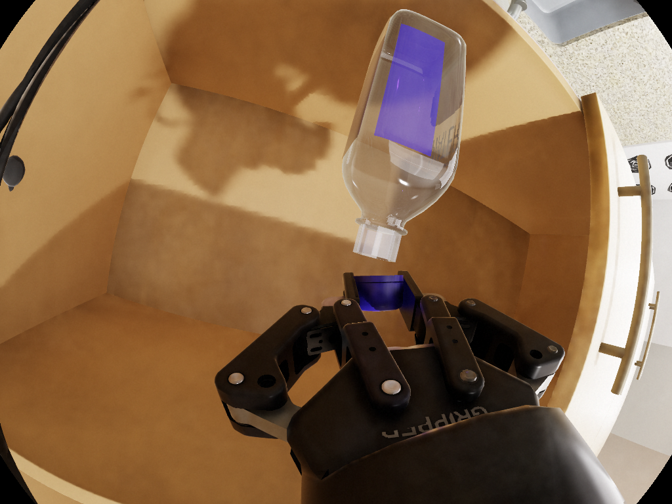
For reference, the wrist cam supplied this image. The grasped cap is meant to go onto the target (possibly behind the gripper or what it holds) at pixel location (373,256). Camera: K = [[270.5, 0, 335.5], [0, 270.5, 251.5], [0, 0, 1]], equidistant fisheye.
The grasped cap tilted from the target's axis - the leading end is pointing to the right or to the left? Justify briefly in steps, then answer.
Leading end at (377, 275)
20 mm back along its center line: (377, 308)
If it were straight, that would be at (369, 307)
The difference has a component of 8.7 px to the right
At about 1.66 px/mm, that's 8.7 / 1.66 = 5.2 mm
Its rear end leans asin(5.2 / 20) = 15° that way, so its leading end points to the left
Answer: left
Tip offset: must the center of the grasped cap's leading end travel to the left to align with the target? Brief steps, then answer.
Leading end at (377, 275), target at (373, 256)
Gap along the axis ≈ 10.1 mm
Pushed straight on, it lands at (381, 259)
Its miss has a component of 8.4 px to the right
Scale that way ≈ 1.69 px/mm
Offset = 8.4 / 1.69 = 5.0 mm
Answer: yes
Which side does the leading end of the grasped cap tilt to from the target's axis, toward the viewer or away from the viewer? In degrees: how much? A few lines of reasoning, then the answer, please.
If it were straight, the grasped cap would be seen about 90° from end-on
It's seen about 90° from end-on
Its rear end leans 90 - 90 = 0°
Answer: 0°
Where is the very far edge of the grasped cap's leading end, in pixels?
(377, 275)
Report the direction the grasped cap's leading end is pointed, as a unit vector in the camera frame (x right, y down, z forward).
[-0.01, -1.00, 0.09]
